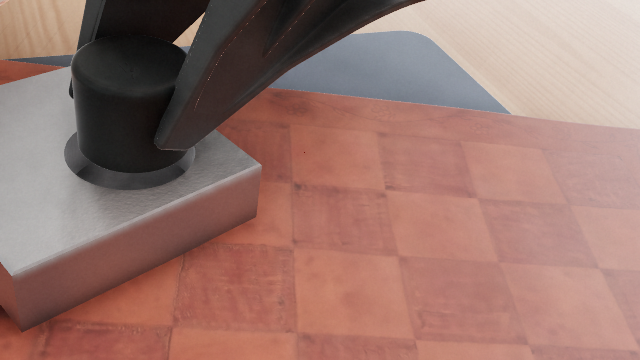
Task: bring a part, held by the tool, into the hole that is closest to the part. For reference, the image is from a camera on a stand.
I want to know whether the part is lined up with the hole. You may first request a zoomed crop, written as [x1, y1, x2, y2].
[40, 0, 290, 250]
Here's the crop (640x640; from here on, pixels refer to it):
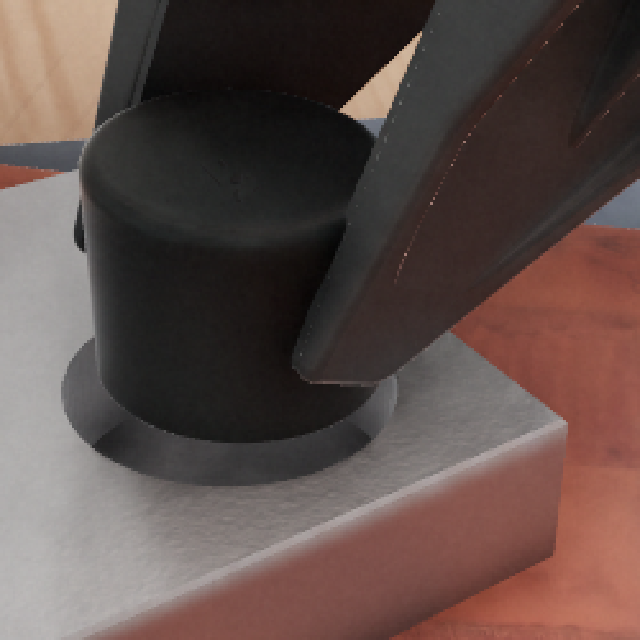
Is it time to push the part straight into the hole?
Yes. It's lined up and straight, so slide it straight in.
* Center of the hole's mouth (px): x=233, y=384
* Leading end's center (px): x=244, y=360
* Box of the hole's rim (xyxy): [61, 295, 396, 486]
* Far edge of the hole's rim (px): x=230, y=295
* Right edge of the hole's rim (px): x=397, y=382
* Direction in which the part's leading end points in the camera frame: [-0.14, 0.78, 0.61]
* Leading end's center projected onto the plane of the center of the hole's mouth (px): x=244, y=375
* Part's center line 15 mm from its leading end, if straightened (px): x=241, y=235
